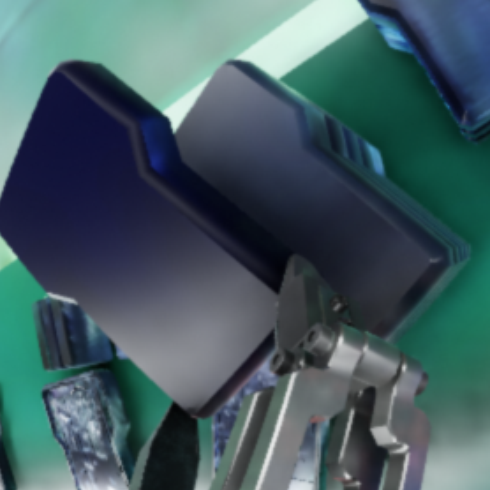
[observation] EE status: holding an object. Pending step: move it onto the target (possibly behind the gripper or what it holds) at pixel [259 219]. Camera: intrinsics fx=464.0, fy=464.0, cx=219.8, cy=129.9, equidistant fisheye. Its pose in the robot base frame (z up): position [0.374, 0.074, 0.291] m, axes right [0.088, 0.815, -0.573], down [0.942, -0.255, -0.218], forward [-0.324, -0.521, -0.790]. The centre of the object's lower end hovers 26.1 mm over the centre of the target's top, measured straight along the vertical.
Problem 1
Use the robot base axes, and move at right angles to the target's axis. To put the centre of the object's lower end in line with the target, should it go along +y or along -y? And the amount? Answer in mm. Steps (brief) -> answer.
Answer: Move down in the image ≈ -12.3 mm, along [0.98, -0.20, 0.00]
Move farther from the camera ≈ -41.0 mm, along [-0.20, -0.98, 0.00]
y: -12.3 × -0.2 + -41.0 × -0.98 = 42.6 mm
Final answer: 42.6 mm +y
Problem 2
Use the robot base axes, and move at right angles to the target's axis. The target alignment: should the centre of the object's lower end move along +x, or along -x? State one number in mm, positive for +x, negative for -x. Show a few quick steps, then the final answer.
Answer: Move down in the image ≈ -12.3 mm, along [0.98, -0.20, 0.00]
Move farther from the camera ≈ -41.0 mm, along [-0.20, -0.98, 0.00]
x: -12.3 × 0.98 + -41.0 × -0.2 = -3.9 mm
Final answer: -3.9
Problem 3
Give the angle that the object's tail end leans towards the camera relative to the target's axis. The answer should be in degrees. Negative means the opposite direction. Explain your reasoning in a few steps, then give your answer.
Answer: Leading end at (144, 238)
20 mm back along its center line: (115, 248)
If it were straight, that would be at (110, 235)
The difference has a component of 4.7 px closer to the camera
At about 1.67 px/mm, that's 4.7 / 1.67 = 2.8 mm
Its tail end leans asin(2.8 / 20) = 8° that way, so its leading end points farther from the camera
Final answer: 8
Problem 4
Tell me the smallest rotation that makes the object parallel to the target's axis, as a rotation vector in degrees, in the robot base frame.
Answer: [5, -15, 0]
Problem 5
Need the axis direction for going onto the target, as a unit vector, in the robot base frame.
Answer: [0.00, 0.00, -1.00]
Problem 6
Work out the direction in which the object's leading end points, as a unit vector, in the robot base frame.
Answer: [-0.26, -0.09, -0.96]
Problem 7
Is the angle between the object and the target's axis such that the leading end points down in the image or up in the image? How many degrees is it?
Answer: 14 degrees up
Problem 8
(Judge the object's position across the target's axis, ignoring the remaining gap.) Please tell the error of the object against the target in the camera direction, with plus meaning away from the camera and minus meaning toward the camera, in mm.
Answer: +41.0 mm
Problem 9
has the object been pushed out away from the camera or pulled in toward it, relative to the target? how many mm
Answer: pushed out away from the camera, 41.0 mm
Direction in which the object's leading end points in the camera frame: [0.45, -0.02, 0.89]
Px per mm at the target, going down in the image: 2.3
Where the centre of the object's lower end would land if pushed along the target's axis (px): (183, 240)
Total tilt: 16 degrees
